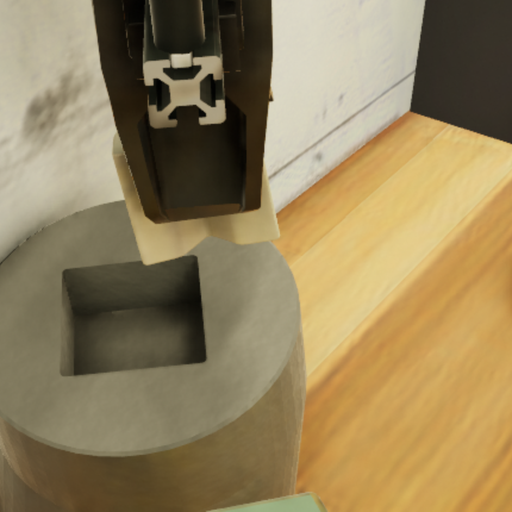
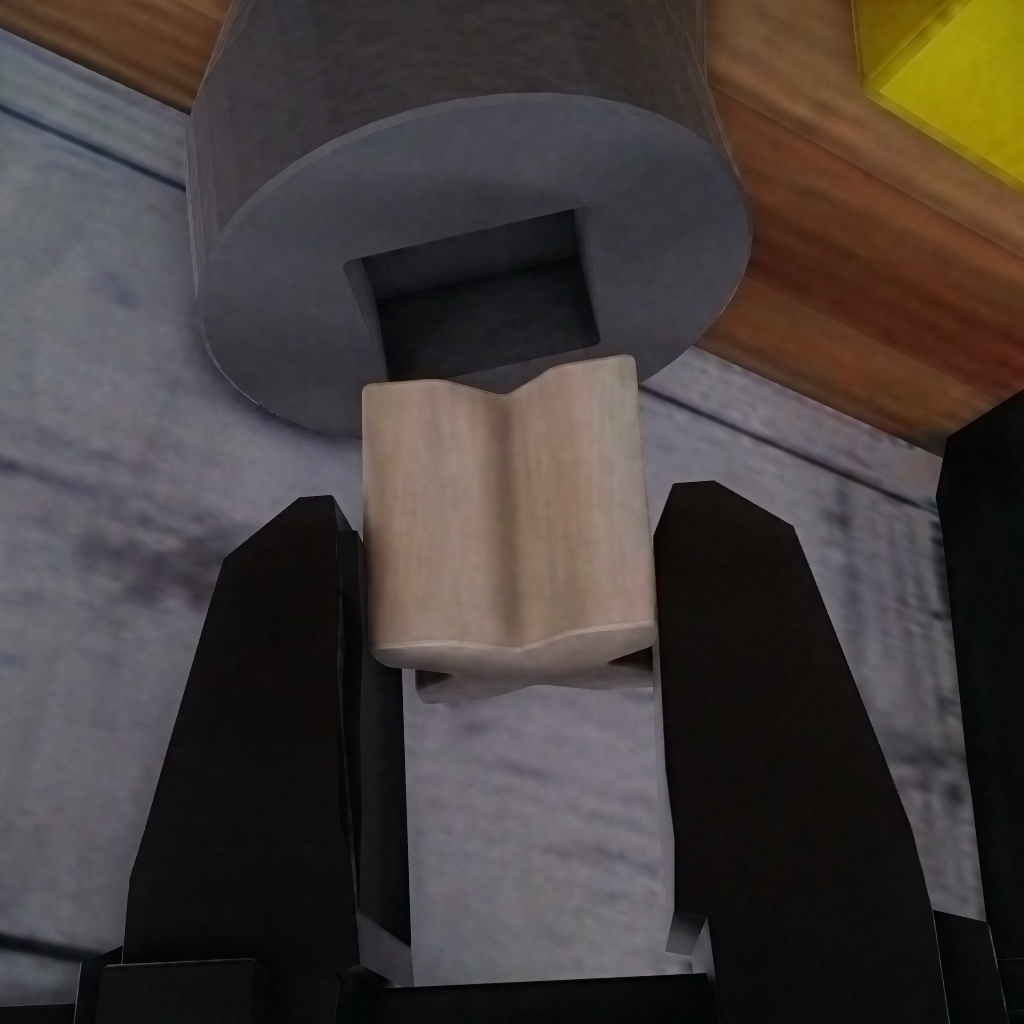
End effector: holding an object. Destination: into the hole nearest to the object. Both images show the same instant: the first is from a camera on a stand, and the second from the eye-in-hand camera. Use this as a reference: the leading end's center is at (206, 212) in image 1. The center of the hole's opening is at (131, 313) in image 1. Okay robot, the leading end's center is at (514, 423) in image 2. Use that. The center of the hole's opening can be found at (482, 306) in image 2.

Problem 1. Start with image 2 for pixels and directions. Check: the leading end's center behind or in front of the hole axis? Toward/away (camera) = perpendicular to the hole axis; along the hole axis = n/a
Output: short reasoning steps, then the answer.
Image 2: leading end at (514, 423), hole at (482, 306)
Image 1: leading end at (206, 212), hole at (131, 313)
Let g be the gap along the axis, d the offset away from image 2's camera, and s the offset to the right in image 2
s ≈ 0.8 mm
In image 2 it looks 11.7 mm out along the axis: 0.82 g + 0.57 d = 11.7
In image 1 it looks 17.4 mm across the axis (right is positive): -0.99 d - 0.16 s = 17.4
Solving: g = 26.6 mm, d = -17.7 mm
Answer: In front

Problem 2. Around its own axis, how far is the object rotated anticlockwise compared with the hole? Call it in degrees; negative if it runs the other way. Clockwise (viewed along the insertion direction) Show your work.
Across its leading end, its midline runs from (391, 436) to (640, 410)
Matched to the hole, that would run from (390, 434) to (640, 413)
So it's rolled about 3° anticlockwise
Answer: +3

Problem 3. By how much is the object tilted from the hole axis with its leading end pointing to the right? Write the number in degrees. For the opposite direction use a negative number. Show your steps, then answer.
Leading end at (514, 423)
20 mm back along its center line: (524, 622)
If it were straight, that would be at (555, 613)
The difference has a component of 31.7 px to the left
At about 10.99 px/mm, that's 31.7 / 10.99 = 2.9 mm
Its rear end leans asin(2.9 / 20) = 8° that way, so its leading end points to the right
Answer: +8

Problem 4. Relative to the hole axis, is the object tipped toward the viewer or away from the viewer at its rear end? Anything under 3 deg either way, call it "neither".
Away
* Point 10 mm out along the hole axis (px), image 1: (124, 280)
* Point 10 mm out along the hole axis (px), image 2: (496, 376)
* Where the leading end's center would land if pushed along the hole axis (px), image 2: (468, 210)
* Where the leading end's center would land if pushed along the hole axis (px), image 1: (220, 307)
